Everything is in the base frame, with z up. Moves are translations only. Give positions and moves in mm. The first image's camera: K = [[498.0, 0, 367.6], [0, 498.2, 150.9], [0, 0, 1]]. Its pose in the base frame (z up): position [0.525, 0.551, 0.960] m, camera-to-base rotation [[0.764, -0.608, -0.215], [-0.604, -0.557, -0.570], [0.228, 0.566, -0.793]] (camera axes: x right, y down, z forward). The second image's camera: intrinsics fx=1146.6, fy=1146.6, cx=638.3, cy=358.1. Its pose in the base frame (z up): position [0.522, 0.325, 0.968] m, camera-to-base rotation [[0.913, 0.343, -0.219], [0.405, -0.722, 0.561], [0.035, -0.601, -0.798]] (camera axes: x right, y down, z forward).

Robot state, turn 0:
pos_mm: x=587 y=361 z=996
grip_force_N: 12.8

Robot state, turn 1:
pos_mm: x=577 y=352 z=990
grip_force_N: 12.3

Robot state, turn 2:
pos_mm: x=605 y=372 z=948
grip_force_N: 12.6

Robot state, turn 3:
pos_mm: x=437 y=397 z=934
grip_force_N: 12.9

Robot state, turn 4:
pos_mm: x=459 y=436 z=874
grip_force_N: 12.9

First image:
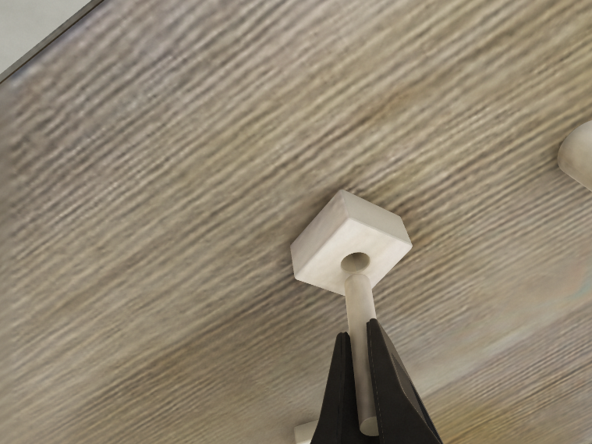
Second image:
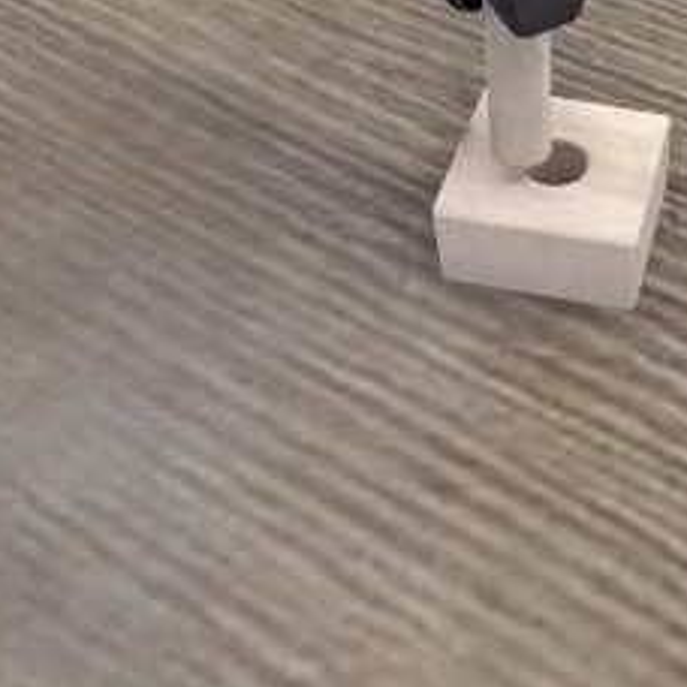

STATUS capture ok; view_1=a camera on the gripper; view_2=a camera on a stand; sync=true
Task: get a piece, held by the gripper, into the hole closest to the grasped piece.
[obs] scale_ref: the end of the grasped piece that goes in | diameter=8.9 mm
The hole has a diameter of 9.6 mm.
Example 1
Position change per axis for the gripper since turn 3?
x=22 y=39 z=-60
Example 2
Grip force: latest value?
12.9 N
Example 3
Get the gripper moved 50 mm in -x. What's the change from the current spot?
x=-50 y=0 z=0
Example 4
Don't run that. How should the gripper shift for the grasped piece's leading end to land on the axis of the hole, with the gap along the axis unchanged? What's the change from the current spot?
x=4 y=4 z=0
